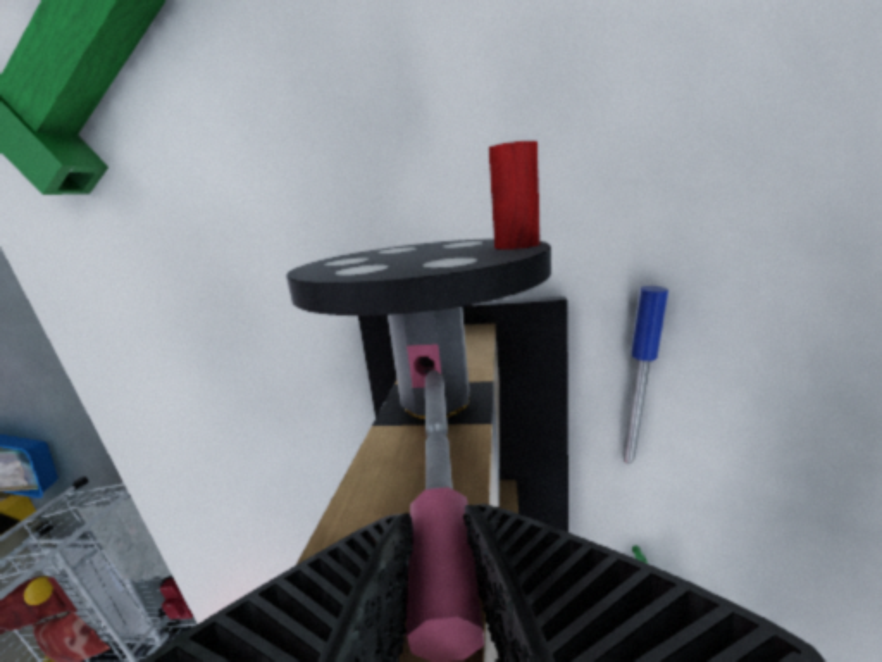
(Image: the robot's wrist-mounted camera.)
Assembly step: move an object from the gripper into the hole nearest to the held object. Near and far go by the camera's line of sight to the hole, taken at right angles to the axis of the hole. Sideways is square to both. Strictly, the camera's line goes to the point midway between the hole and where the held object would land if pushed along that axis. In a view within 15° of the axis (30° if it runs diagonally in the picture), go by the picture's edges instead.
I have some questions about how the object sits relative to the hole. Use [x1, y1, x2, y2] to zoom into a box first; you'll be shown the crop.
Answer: [310, 300, 490, 480]
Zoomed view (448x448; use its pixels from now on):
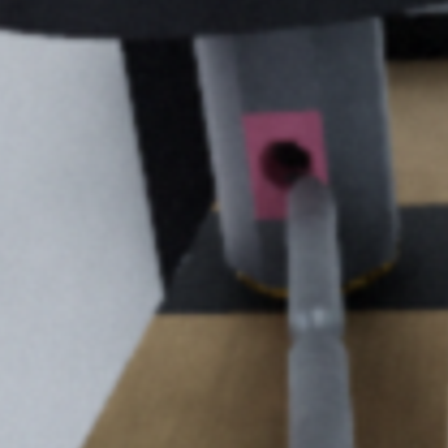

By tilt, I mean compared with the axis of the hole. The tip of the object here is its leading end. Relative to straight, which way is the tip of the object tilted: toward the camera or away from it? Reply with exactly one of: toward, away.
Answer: toward

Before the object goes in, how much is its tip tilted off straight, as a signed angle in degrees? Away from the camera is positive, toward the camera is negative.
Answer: -2.5°

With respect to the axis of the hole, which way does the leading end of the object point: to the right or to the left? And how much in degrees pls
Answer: Left, 11.6 degrees

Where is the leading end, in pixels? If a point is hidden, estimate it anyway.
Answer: x=309, y=184

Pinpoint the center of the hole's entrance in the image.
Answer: x=287, y=165

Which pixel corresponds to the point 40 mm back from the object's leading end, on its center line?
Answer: x=319, y=393

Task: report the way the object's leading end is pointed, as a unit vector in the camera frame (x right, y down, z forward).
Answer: [-0.04, -0.43, 0.90]

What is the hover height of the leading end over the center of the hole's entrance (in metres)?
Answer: 0.0047 m

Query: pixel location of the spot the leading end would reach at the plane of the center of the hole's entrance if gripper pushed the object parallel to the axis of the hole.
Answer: x=314, y=170
